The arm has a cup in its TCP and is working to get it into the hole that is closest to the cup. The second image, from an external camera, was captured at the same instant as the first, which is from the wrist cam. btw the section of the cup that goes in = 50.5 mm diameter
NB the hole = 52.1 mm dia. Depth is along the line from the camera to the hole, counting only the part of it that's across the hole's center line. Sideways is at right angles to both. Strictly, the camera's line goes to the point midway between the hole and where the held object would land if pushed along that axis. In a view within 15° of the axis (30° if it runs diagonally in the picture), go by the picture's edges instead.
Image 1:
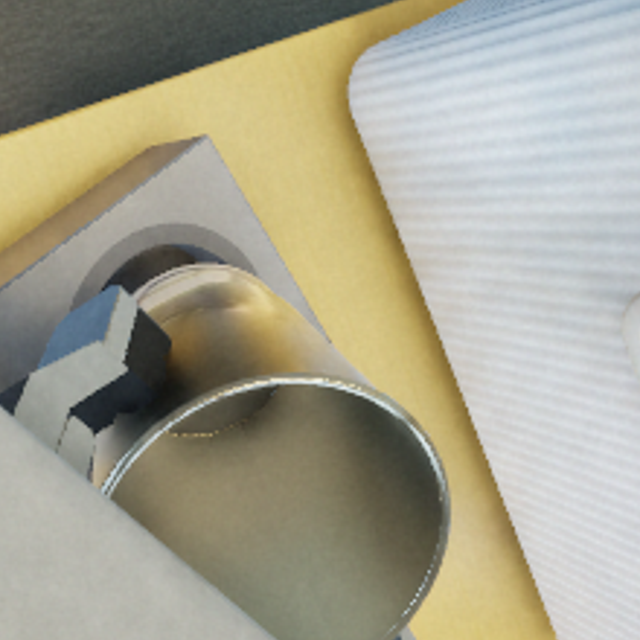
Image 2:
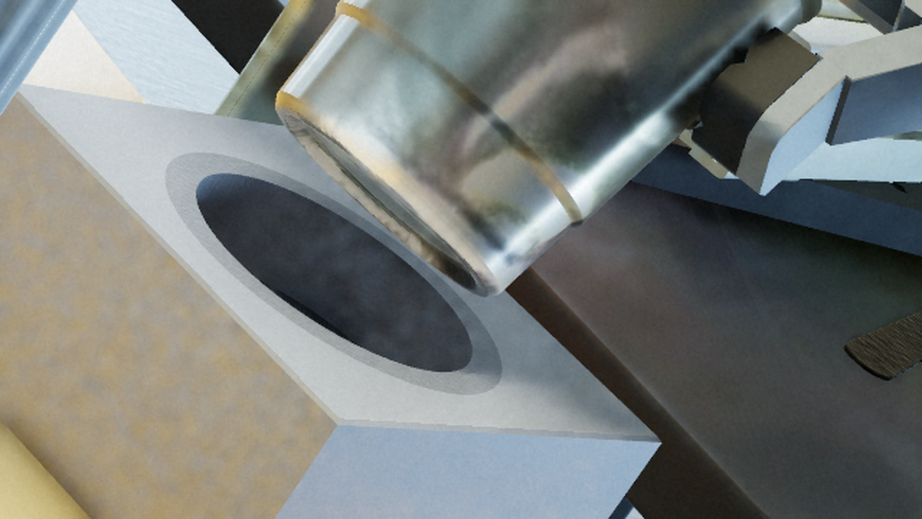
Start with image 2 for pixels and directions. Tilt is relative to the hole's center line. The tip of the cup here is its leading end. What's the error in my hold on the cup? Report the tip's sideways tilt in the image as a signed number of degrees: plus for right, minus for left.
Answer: -9°

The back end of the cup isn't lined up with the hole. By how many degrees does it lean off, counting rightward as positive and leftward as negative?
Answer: +9°

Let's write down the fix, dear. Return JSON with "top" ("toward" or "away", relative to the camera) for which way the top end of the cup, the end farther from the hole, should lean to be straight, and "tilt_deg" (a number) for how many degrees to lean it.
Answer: {"top": "toward", "tilt_deg": 24}

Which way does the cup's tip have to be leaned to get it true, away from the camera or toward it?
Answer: Away

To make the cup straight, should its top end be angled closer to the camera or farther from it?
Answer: It should be angled closer to the camera.
